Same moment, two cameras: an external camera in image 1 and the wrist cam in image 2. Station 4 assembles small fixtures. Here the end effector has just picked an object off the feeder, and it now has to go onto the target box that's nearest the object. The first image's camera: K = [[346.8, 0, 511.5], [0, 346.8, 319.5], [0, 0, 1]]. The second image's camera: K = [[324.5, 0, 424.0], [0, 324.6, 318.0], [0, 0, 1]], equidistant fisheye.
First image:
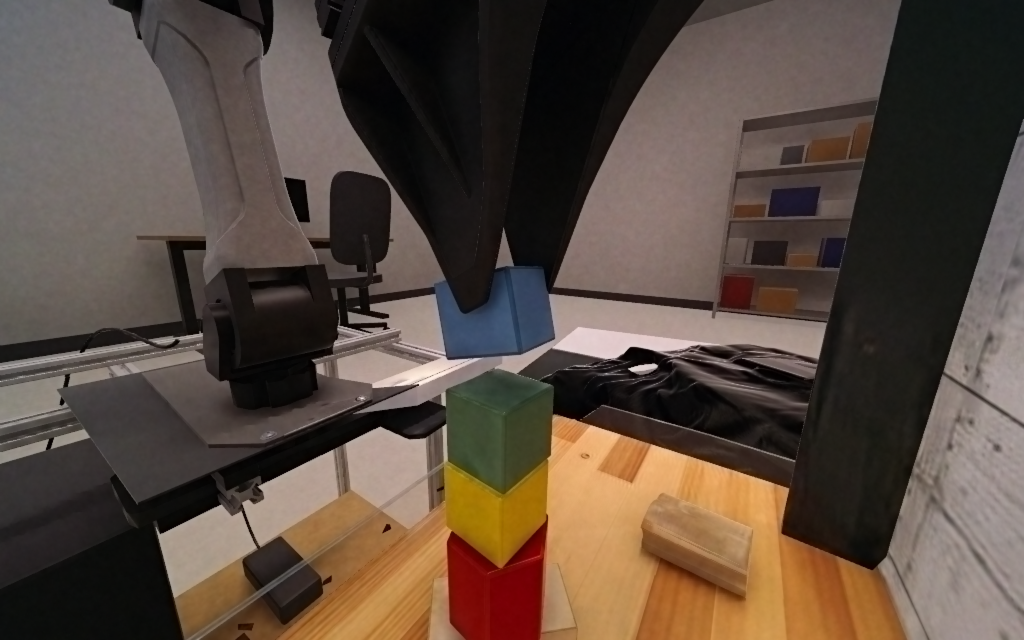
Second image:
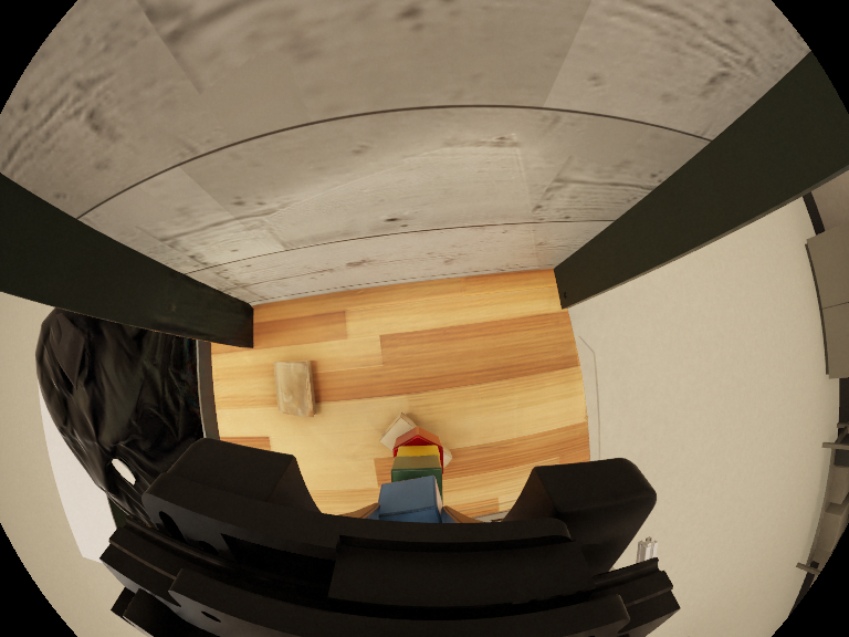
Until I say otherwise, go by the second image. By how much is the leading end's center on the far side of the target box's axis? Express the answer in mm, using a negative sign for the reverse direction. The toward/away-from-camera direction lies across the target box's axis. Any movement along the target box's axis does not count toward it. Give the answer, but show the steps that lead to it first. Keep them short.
The second image: leading end at (414, 501), target box at (417, 491)
The first image: leading end at (503, 349), target box at (500, 386)
Let g be the gap along the axis, d the offset away from the second image's camera, and s the offset to the right in the second image
s ≈ -1.6 mm
In the second image it looks 5.5 mm out along the axis: 0.37 g + 0.93 d + 0.01 s = 5.5
In the first image it looks 13.1 mm out along the axis: 0.92 g + 0.28 d - 0.29 s = 13.1
Solving: g = 13.6 mm, d = 0.5 mm
=> 0.5
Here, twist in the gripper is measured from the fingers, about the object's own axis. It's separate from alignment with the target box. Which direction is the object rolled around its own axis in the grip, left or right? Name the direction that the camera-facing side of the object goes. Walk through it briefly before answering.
Across its leading end, its midline runs from (388, 505) to (440, 496)
Square in the fingers, that would run from (387, 499) to (441, 502)
So it's rolled about 16° left
=> left
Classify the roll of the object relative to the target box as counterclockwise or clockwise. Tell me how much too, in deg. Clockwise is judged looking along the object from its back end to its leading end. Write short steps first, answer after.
Across its leading end, its midline runs from (388, 505) to (440, 496)
Matched to the target box, that would run from (387, 501) to (441, 500)
So it's rolled about 11° counterclockwise
=> counterclockwise, 11 degrees
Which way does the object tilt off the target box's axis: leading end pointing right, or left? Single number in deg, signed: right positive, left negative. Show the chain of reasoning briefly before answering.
Leading end at (414, 501)
10 mm back along its center line: (414, 512)
If it were straight, that would be at (414, 508)
The difference has a component of 0.2 px left
At about 1.99 px/mm, that's 0.2 / 1.99 = 0.1 mm
Its back end leans asin(0.1 / 10) = 1° that way, so its leading end points right
=> 1
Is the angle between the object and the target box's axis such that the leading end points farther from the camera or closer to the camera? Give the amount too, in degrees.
closer, 14 degrees
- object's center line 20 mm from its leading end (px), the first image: (494, 295)
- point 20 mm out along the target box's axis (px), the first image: (501, 334)
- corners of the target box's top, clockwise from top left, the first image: (444, 388), (498, 367), (555, 385), (504, 413)
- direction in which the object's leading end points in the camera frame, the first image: [0.16, 0.99, 0.05]
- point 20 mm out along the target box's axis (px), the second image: (417, 505)
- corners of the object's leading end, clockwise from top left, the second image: (380, 483), (434, 474), (446, 517), (395, 525)
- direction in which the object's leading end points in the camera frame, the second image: [-0.01, -0.09, 1.00]
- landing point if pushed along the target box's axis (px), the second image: (414, 492)
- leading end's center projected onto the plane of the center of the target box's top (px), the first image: (503, 385)
